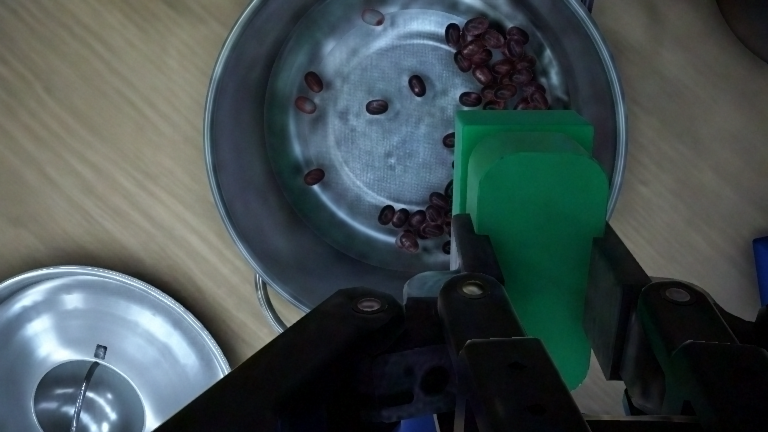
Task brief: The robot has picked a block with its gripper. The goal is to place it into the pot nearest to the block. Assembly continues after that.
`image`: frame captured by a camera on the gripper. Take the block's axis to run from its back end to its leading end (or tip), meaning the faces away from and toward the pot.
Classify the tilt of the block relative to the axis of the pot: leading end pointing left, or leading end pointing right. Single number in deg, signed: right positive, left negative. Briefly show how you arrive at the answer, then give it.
Leading end at [508, 223]
30 mm back along its center line: [529, 267]
If it were straight, that would be at [522, 256]
The difference has a component of 7.0 px right
At about 4.31 px/mm, that's 7.0 / 4.31 = 1.6 mm
Its back end leans asin(1.6 / 30) = 3° that way, so its leading end points left
Answer: -3
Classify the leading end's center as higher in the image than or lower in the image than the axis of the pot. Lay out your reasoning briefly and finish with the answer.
Leading end at [508, 223], pot at [411, 149]
Gap along the axis ≈ 10.6 mm
Pushed straight in, it lands at [504, 214]
Its miss has a component of 63.3 px toward the bottom of the picture
Scale that way ≈ 3.41 px/mm
Offset = 63.3 / 3.41 = 18.6 mm
Answer: lower
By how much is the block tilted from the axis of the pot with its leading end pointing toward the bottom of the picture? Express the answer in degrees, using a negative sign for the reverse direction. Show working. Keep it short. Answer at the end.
Leading end at [508, 223]
30 mm back along its center line: [529, 267]
If it were straight, that would be at [522, 256]
The difference has a component of 11.0 px toward the bottom of the picture
At about 4.07 px/mm, that's 11.0 / 4.07 = 2.7 mm
Its back end leans asin(2.7 / 30) = 5° that way, so its leading end points toward the top of the picture
Answer: -5
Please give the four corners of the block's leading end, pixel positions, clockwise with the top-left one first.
[455, 109], [576, 110], [556, 325], [448, 325]
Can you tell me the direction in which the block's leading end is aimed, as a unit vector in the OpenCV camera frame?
[0.01, -0.33, 0.94]
